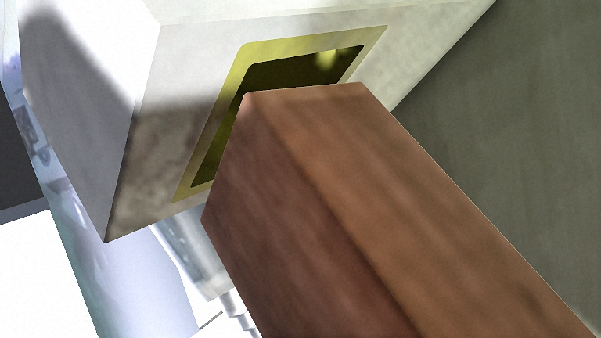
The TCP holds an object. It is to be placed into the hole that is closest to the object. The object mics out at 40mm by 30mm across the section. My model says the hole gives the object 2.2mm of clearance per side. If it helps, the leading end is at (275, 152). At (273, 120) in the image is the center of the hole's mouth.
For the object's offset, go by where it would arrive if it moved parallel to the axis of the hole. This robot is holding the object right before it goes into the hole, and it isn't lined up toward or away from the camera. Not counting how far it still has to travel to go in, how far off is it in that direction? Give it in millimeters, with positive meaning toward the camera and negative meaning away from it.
+4.9 mm
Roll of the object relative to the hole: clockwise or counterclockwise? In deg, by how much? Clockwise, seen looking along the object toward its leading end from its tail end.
clockwise, 1°
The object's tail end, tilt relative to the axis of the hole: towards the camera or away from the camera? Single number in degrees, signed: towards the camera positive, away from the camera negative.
11
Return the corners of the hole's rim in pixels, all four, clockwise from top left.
(250, 64), (365, 44), (286, 151), (189, 188)
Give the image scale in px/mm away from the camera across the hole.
1.5
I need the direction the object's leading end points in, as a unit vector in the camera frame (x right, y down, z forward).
[-0.53, -0.73, 0.43]
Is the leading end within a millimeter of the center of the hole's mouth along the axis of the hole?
no
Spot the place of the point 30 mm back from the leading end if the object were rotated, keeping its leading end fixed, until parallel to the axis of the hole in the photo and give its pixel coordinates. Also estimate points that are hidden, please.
(354, 264)
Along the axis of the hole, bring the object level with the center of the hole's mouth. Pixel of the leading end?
(255, 123)
